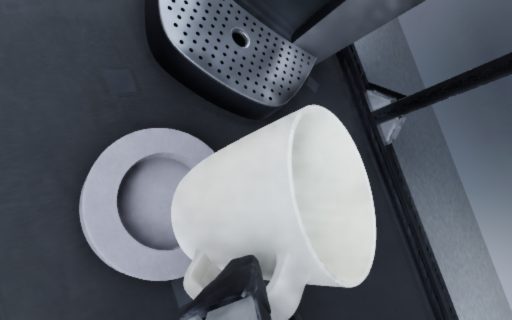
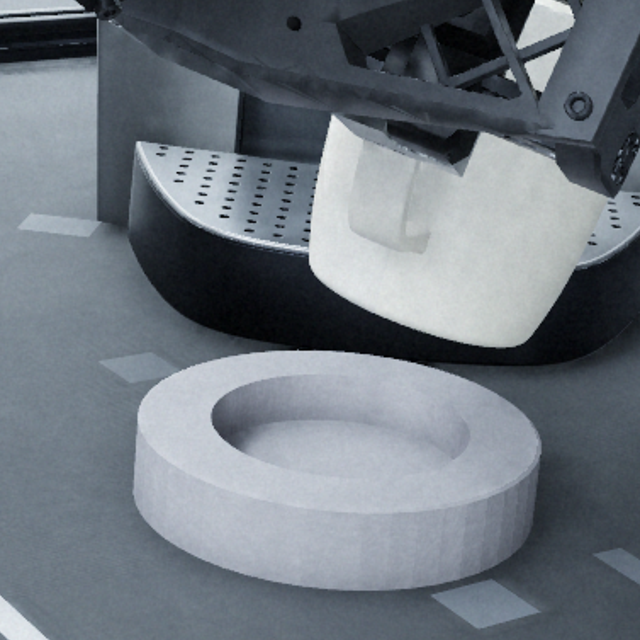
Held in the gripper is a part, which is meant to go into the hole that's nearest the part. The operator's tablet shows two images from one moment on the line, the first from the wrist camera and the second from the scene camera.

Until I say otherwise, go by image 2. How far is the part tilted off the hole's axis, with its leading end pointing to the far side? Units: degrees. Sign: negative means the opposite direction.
-7
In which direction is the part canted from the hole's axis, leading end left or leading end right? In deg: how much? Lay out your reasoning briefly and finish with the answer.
Leading end at [416, 305]
30 mm back along its center line: [455, 197]
If it were straight, that would be at [428, 195]
The difference has a component of 27.5 px right
At about 3.89 px/mm, that's 27.5 / 3.89 = 7.1 mm
Its tail end leans asin(7.1 / 30) = 14° that way, so its leading end points left
So: left, 14°
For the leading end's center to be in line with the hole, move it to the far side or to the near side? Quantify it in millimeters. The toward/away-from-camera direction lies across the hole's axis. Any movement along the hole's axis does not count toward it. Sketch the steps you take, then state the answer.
Image 2: leading end at [416, 305], hole at [341, 423]
Image 1: leading end at [211, 215], hole at [170, 199]
Let g be the gap along the axis, d the offset away from image 2's camera, and s the offset to the right in image 2
s ≈ 17.0 mm
In image 2 it looks 32.3 mm out along the axis: 0.92 g + 0.39 d - 0.01 s = 32.3
In image 1 it looks 18.9 mm across the axis (down is positive): -0.75 d + 0.67 s = 18.9
Solving: g = 39.5 mm, d = -10.0 mm
So: far side, 10.0 mm
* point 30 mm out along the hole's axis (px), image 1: [185, 193]
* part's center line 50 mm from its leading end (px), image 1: [274, 202]
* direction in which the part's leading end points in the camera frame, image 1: [-0.76, 0.25, 0.61]
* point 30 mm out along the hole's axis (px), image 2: [350, 319]
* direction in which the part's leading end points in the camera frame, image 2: [-0.33, 0.92, 0.19]
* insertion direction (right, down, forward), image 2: [-0.10, 0.94, 0.32]
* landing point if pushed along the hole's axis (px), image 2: [402, 444]
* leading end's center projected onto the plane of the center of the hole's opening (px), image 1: [187, 220]
